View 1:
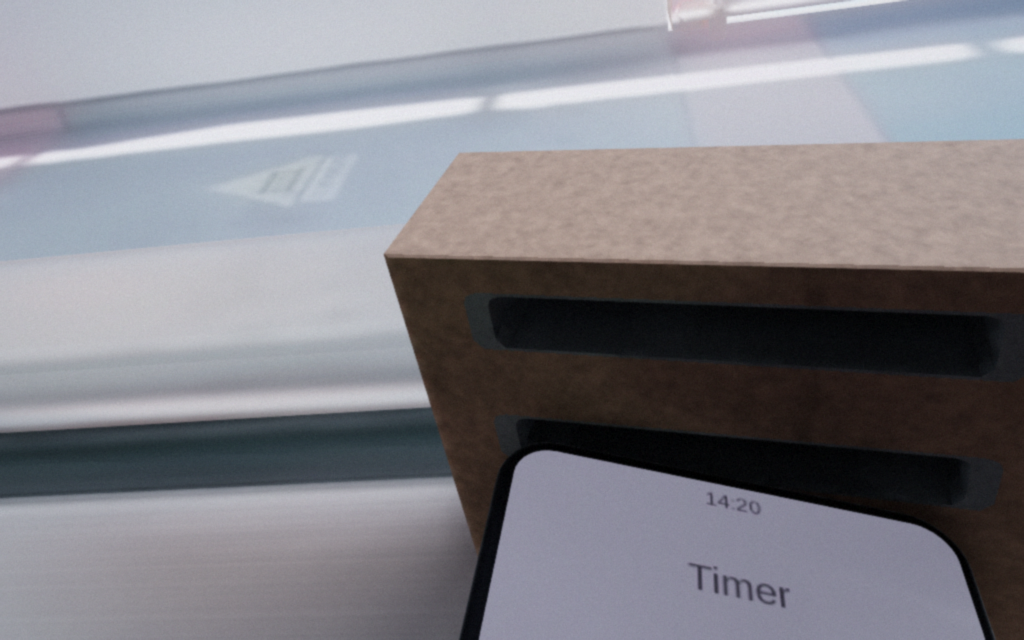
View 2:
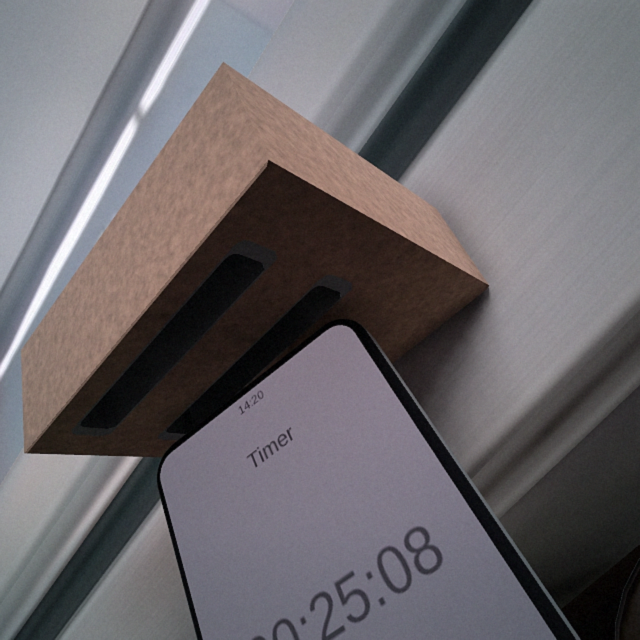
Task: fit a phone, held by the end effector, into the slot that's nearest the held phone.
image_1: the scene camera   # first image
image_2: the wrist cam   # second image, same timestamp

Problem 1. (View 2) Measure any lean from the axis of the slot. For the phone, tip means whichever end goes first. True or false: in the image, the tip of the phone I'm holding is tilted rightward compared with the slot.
False

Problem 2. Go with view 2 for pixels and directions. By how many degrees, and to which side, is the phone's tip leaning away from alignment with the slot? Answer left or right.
5 degrees, left

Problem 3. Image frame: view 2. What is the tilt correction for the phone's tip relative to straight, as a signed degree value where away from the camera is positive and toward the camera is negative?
-6°

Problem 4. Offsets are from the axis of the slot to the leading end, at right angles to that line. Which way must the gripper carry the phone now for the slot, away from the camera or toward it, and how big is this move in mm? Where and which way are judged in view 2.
Away from the camera, 0.8 mm.

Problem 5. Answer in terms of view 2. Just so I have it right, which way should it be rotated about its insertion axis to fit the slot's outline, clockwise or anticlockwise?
Anticlockwise

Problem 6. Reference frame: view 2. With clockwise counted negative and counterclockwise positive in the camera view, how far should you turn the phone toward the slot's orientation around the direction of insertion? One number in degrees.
+17°
